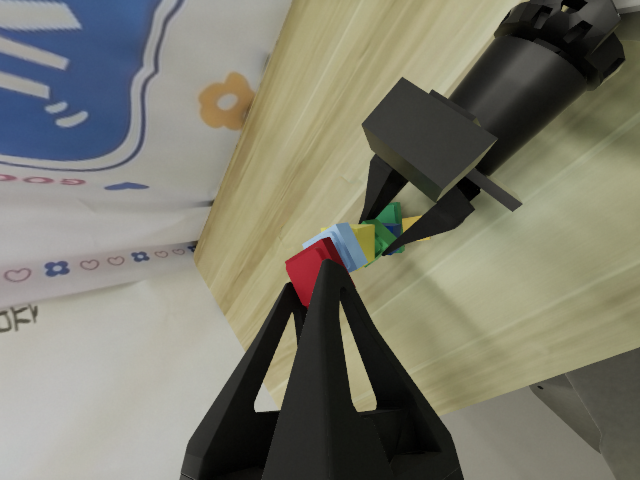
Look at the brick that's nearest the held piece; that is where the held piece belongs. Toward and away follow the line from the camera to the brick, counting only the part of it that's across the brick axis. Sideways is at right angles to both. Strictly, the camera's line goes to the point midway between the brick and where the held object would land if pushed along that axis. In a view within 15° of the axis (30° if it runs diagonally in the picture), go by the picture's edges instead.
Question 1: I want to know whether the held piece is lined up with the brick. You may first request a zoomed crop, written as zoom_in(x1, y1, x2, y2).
zoom_in(270, 230, 380, 340)
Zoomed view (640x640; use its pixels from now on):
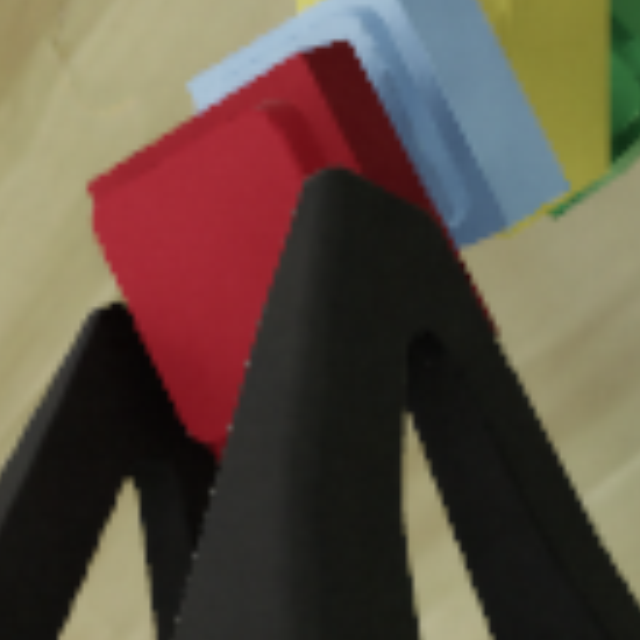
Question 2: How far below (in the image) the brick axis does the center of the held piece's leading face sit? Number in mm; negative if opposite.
8
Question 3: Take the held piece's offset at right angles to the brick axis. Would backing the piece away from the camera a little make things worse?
No
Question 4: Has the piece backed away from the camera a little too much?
No
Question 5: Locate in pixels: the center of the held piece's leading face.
(307,241)
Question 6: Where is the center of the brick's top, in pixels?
(313,158)
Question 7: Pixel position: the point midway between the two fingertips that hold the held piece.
(252,259)
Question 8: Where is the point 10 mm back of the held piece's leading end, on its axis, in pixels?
(252,269)
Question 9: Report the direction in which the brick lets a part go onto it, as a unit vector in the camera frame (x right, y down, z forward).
[0.55, -0.13, 0.82]
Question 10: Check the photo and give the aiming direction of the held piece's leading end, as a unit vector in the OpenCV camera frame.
[0.54, -0.14, 0.83]
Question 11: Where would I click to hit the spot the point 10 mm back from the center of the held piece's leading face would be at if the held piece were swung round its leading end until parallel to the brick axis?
(251,268)
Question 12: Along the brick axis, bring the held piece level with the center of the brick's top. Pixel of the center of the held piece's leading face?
(358,217)
